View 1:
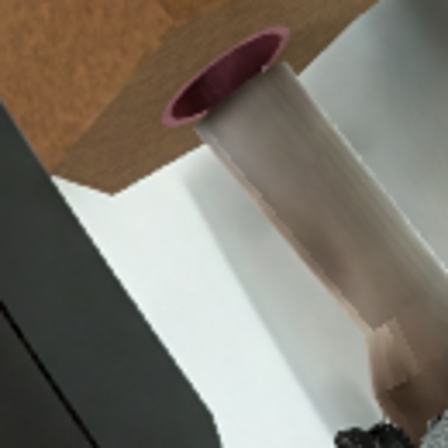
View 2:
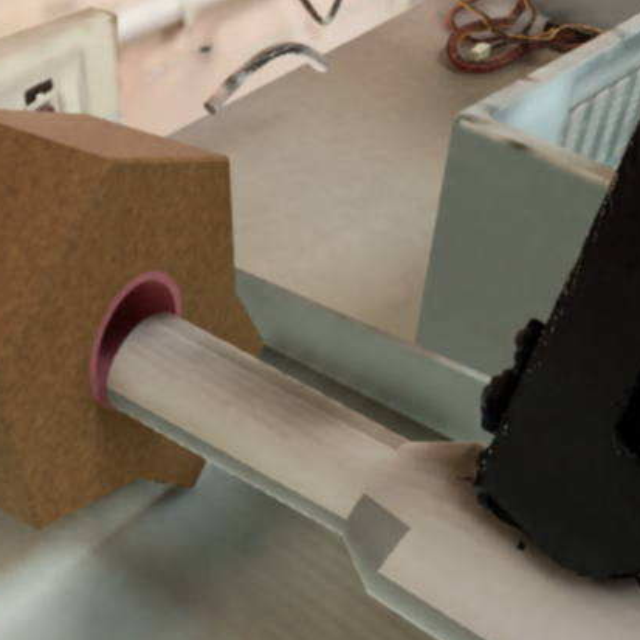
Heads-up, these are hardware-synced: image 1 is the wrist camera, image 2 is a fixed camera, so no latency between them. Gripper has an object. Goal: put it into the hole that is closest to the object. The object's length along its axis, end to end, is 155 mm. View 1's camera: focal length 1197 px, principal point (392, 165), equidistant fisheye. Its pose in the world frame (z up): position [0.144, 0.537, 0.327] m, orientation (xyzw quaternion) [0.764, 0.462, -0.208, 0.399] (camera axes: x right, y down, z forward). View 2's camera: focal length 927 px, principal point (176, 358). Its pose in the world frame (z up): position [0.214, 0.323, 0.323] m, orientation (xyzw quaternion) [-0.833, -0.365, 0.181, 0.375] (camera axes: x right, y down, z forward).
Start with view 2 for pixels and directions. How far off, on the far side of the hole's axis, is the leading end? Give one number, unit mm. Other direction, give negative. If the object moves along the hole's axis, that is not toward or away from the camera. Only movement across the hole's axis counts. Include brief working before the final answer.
View 2: leading end at (143, 360), hole at (138, 339)
View 1: leading end at (238, 93), hole at (226, 76)
Let g be the gap along the axis, d the offset away from view 2's camera, and s the offset downward in view 2
s ≈ 2.4 mm
In view 2 it looks 1.9 mm out along the axis: 0.87 g + 0.49 d = 1.9
In view 1 it looks 0.0 mm across the axis (right is positive): 0.99 d + 0.17 s = 0.0
Solving: g = 2.4 mm, d = -0.4 mm
Answer: -0.4
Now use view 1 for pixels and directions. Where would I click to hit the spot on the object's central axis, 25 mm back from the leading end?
(339, 230)
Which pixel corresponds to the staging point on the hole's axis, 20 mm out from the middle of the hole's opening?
(306, 185)
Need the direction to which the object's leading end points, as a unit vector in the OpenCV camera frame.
[-0.60, -0.80, 0.04]
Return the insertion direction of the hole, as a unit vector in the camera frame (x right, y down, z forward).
[-0.60, -0.79, 0.14]
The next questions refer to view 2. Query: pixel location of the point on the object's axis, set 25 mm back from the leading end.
(284, 441)
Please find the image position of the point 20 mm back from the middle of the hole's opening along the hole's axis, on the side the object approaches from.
(254, 389)
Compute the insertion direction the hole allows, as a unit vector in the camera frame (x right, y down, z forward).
[-0.82, -0.35, 0.45]
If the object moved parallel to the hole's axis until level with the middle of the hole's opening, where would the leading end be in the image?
(130, 354)
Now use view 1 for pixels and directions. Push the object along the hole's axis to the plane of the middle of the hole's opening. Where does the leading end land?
(229, 80)
